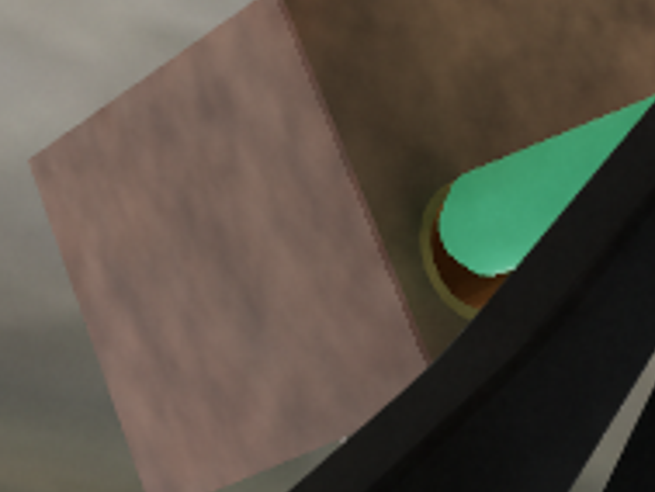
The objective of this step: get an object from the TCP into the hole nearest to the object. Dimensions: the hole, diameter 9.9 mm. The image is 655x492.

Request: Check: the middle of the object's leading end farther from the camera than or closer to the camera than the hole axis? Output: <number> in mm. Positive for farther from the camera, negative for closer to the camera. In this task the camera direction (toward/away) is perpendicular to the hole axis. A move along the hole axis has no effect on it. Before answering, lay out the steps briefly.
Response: Leading end at (461, 230), hole at (476, 249)
Gap along the axis ≈ 1.1 mm
Pushed straight in, it lands at (453, 234)
Its miss has a component of 16.2 px closer to the camera
Scale that way ≈ 8.85 px/mm
Offset = 16.2 / 8.85 = 1.8 mm
Answer: -1.8
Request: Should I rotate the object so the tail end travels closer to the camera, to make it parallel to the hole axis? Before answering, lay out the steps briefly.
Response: Leading end at (461, 230)
10 mm back along its center line: (546, 199)
If it were straight, that would be at (537, 192)
The difference has a component of 6.1 px farther from the camera
At about 8.7 px/mm, that's 6.1 / 8.7 = 0.7 mm
Its tail end leans asin(0.7 / 10) = 4° that way, so its leading end points closer to the camera
Answer: yes
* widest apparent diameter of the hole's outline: 121 px
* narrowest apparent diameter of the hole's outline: 87 px
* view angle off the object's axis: 47°
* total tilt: 6°
